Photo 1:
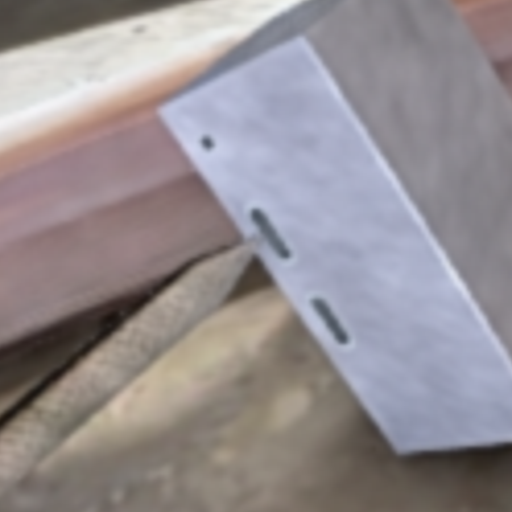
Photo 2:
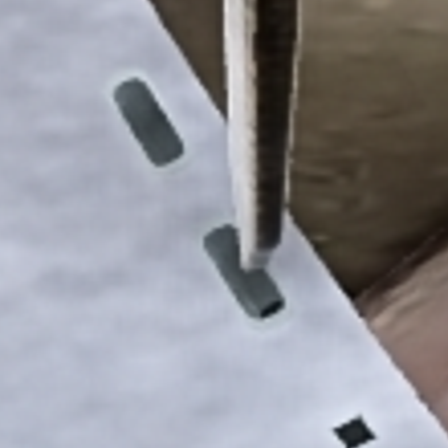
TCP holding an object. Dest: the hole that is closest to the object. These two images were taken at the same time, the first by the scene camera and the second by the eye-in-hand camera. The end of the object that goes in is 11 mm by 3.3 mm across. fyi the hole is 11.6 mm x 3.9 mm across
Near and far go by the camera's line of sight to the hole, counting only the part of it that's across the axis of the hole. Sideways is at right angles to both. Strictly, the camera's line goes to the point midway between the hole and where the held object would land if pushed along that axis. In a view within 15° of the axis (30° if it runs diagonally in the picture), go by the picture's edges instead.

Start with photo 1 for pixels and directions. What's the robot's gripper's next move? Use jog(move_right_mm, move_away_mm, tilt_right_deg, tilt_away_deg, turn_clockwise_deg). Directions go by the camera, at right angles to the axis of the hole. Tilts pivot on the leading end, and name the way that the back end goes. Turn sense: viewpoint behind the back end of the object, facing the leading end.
jog(1.1, -1.1, 6, -14, -15)
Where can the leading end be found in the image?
[258, 238]
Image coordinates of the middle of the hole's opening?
[270, 234]
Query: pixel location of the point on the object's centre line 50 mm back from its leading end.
[54, 409]
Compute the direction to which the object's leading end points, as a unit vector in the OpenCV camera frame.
[0.68, -0.61, 0.42]
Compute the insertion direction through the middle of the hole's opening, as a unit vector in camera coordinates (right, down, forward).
[0.50, -0.60, 0.63]
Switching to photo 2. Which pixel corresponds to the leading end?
[255, 264]
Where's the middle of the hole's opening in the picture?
[243, 272]
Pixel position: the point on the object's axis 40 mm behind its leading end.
[264, 47]
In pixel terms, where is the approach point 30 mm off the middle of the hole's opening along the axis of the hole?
[156, 154]
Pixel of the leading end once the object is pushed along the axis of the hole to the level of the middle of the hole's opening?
[259, 270]
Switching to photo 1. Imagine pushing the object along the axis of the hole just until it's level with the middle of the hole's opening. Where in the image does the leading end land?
[263, 233]
